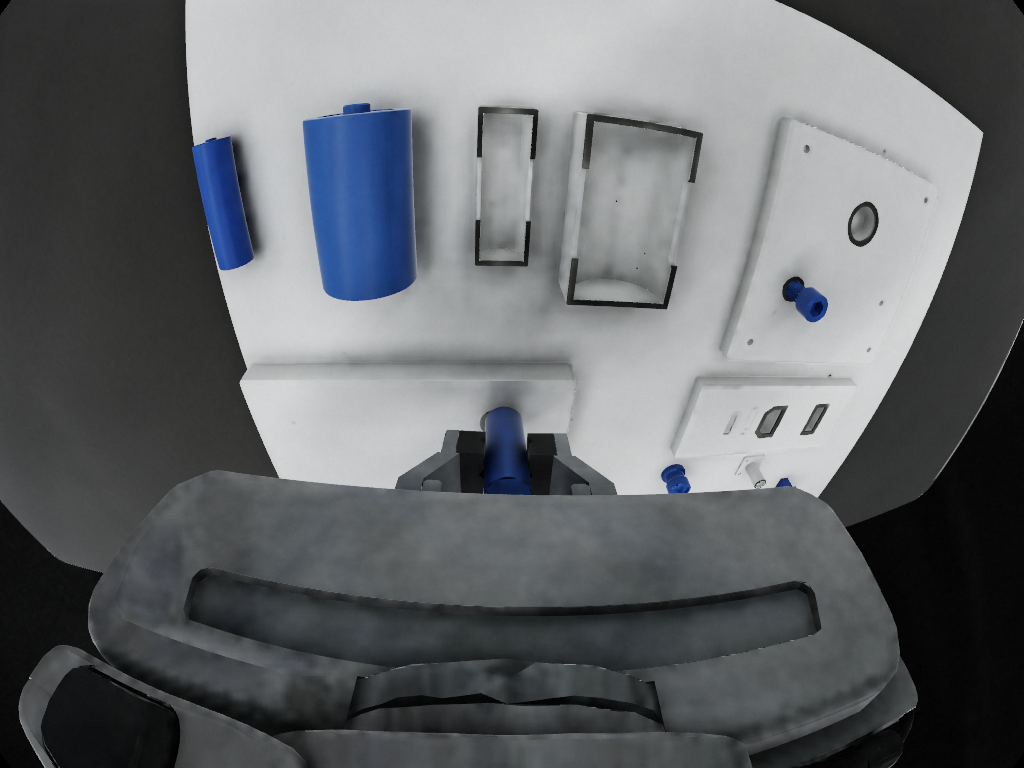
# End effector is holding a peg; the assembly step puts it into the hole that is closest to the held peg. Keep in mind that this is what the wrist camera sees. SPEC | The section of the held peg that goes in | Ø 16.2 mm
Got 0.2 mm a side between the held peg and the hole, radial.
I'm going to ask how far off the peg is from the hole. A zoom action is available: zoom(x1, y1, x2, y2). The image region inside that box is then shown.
zoom(400, 380, 620, 600)
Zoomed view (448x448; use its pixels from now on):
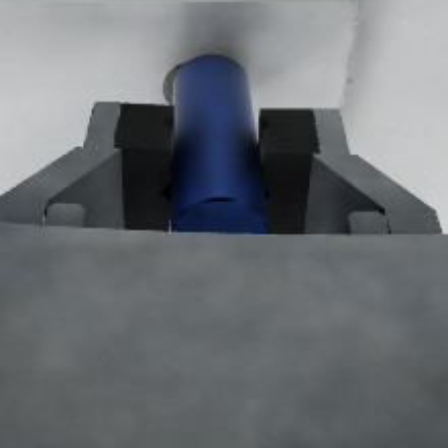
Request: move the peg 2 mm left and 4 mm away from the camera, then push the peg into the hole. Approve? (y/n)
No. Tilt the peg's rear end 13 degrees away from the camera, pivoting on its leading end. Then make that move, and guide it straight in.
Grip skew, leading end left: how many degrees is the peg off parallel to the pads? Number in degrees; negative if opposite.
2
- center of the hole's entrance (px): (201, 88)
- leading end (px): (211, 86)
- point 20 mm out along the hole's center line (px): (205, 156)
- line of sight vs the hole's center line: 43 degrees
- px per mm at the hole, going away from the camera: 3.4
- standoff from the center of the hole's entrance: 4 mm
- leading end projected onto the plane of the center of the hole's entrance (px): (210, 74)
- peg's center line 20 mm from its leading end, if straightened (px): (216, 156)
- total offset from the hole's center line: 4 mm
